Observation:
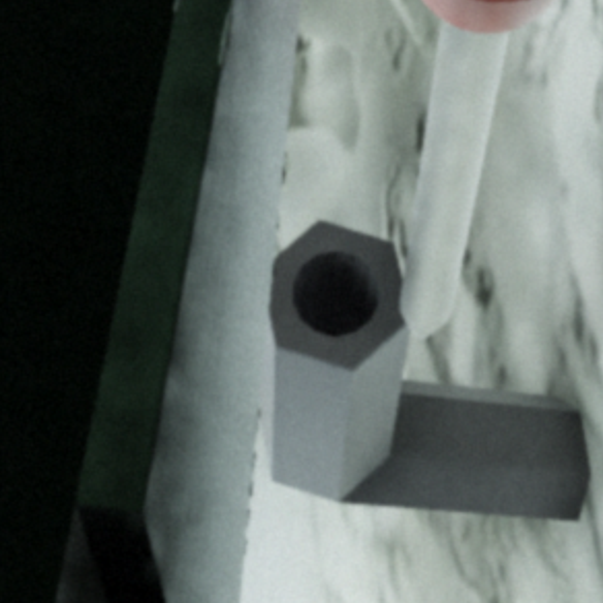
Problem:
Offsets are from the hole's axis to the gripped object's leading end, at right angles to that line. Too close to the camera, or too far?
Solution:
Too close.
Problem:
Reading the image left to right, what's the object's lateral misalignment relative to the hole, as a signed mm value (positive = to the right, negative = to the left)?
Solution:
+8.4 mm
